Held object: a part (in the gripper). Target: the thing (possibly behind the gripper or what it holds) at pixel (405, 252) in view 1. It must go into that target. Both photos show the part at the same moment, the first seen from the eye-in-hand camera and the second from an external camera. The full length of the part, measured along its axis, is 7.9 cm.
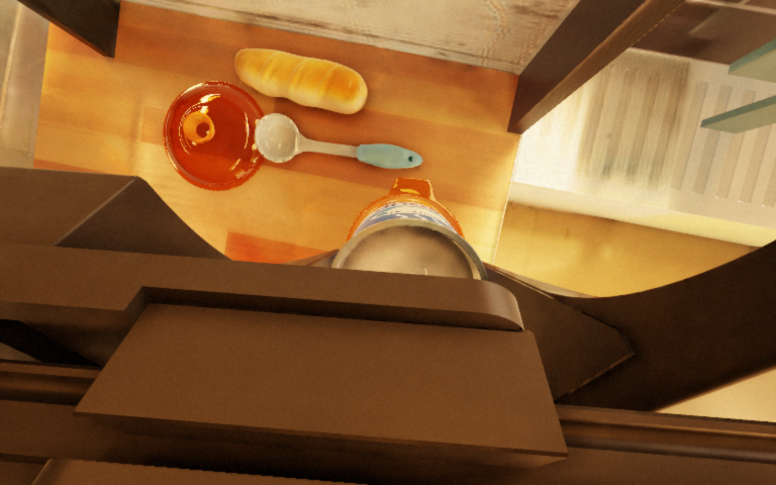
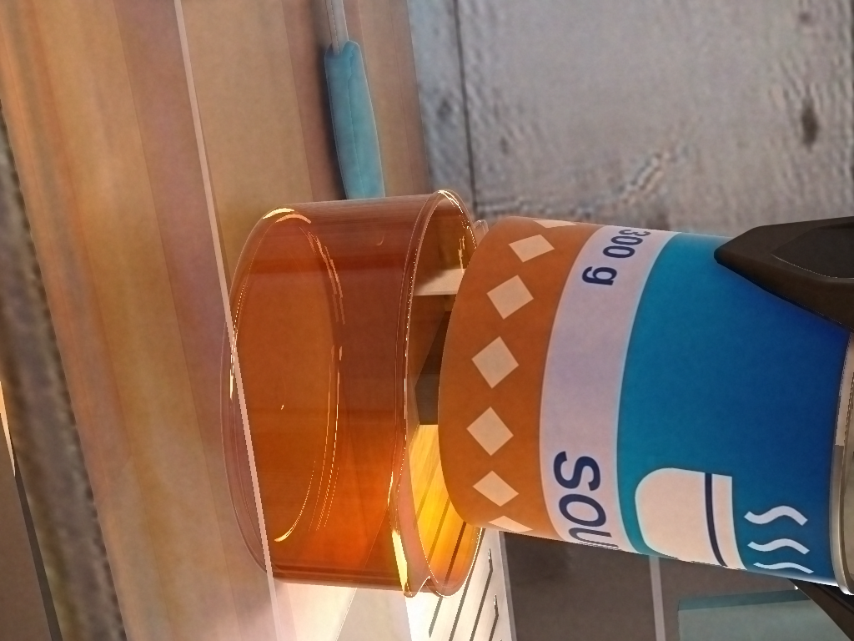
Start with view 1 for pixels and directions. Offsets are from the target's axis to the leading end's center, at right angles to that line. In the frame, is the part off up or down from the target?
up
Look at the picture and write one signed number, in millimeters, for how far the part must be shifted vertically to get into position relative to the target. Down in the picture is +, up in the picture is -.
+5.4 mm
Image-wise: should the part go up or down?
Down
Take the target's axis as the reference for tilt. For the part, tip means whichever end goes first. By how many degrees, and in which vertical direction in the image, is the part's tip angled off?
12° up
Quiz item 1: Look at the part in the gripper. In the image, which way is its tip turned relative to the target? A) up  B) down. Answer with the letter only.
A
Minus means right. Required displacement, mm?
-1.1 mm
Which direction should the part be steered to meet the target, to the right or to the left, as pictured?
It should be steered to the right.
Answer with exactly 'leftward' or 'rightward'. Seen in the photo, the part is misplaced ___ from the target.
leftward
